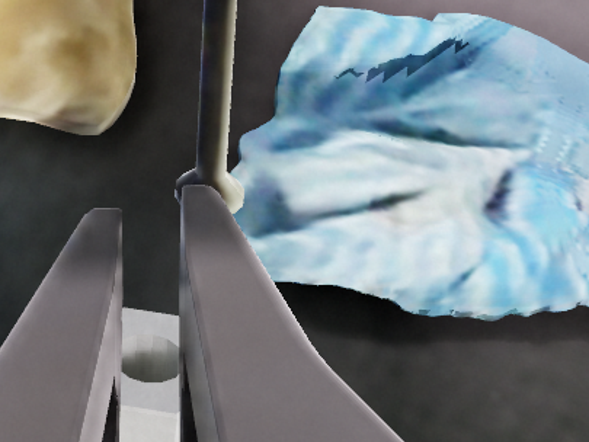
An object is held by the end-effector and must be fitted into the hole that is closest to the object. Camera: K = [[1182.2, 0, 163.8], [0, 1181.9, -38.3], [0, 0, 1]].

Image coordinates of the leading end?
[209, 198]
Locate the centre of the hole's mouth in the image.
[148, 358]
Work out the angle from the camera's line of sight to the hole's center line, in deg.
44.0°
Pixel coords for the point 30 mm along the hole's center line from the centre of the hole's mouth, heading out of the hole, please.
[165, 171]
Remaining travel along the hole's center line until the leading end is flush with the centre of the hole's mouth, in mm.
28.2 mm
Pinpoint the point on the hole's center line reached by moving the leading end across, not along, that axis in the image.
[164, 183]
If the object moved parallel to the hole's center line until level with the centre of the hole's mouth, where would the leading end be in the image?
[189, 374]
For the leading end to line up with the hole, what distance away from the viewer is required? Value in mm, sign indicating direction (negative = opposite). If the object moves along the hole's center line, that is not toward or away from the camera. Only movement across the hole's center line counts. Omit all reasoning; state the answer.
2.0
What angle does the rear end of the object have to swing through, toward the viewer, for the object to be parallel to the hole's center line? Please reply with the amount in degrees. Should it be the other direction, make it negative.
-0.9
